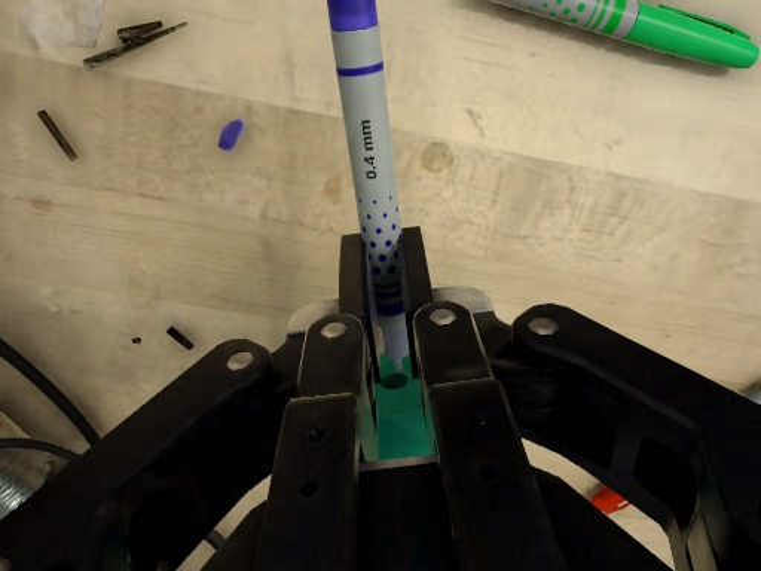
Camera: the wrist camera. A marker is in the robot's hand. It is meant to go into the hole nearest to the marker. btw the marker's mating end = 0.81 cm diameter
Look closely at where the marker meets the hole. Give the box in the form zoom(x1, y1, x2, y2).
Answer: zoom(310, 250, 460, 400)
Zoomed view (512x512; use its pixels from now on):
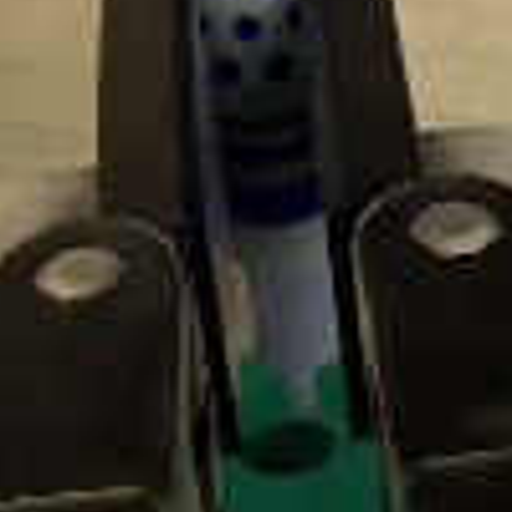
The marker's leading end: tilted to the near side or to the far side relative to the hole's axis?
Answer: far side
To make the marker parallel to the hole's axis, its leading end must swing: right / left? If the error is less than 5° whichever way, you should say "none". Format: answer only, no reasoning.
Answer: none
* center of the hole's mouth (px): (287, 446)
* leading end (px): (305, 411)
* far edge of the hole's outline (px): (284, 419)
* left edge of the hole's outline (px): (238, 451)
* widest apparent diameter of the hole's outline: 97 px
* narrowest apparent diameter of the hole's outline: 56 px
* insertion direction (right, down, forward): [0.10, 0.90, 0.42]
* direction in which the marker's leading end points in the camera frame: [0.11, 0.83, 0.54]
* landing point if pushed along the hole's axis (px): (308, 444)
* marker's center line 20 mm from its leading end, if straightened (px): (285, 221)
